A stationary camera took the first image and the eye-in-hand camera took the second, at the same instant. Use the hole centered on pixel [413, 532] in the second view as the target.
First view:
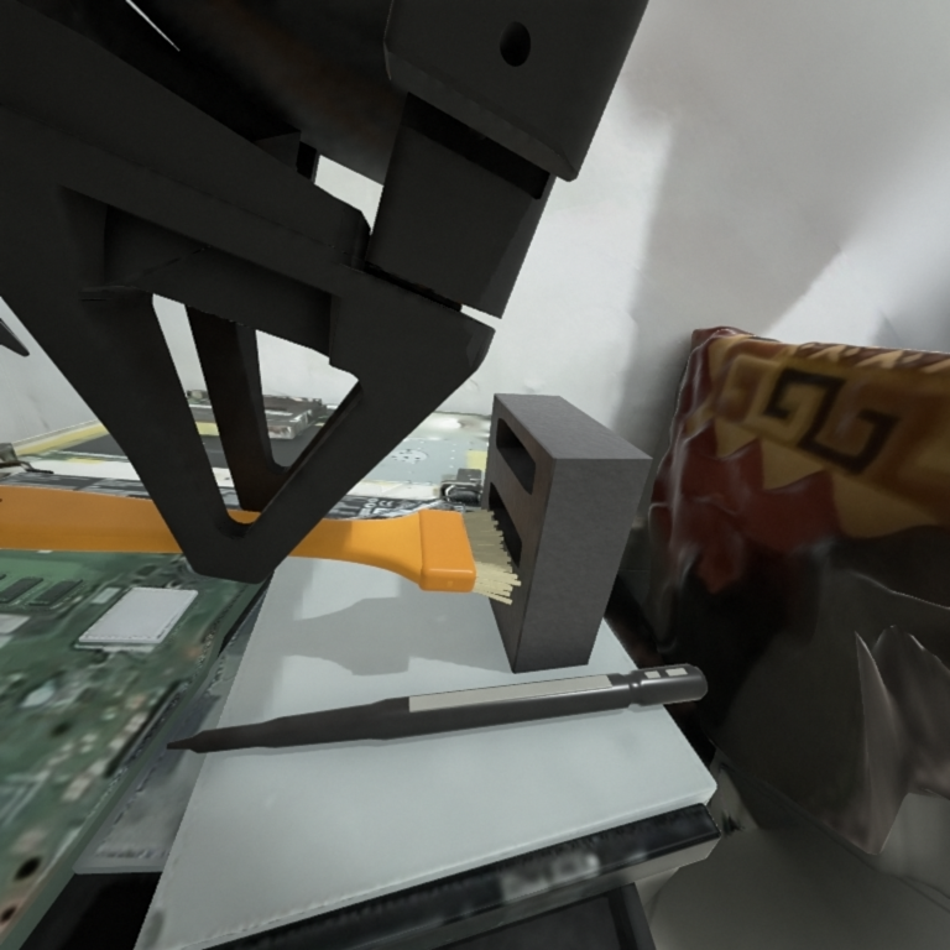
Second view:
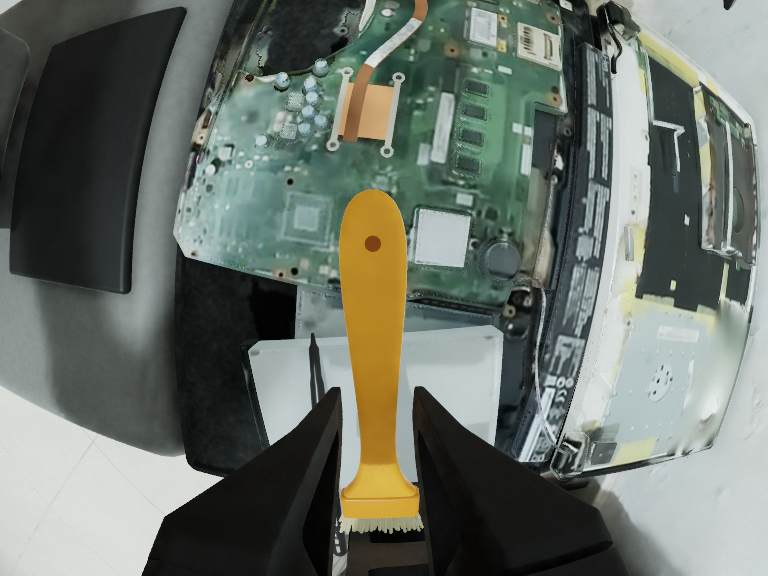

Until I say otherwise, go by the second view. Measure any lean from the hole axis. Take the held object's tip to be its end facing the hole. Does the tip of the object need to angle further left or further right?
Further right
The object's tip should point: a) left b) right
b
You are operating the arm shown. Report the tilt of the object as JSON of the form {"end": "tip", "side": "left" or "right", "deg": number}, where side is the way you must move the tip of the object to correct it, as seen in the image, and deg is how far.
{"end": "tip", "side": "right", "deg": 2}
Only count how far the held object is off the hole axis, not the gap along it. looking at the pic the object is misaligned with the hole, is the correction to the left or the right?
to the right
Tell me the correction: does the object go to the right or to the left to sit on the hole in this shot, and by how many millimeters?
To the right, 14.3 millimeters
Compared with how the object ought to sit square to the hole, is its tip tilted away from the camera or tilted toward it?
Away from the camera
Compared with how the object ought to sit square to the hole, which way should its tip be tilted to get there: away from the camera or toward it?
Toward it
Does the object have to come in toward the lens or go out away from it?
in
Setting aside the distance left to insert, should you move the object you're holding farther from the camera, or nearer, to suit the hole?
Nearer
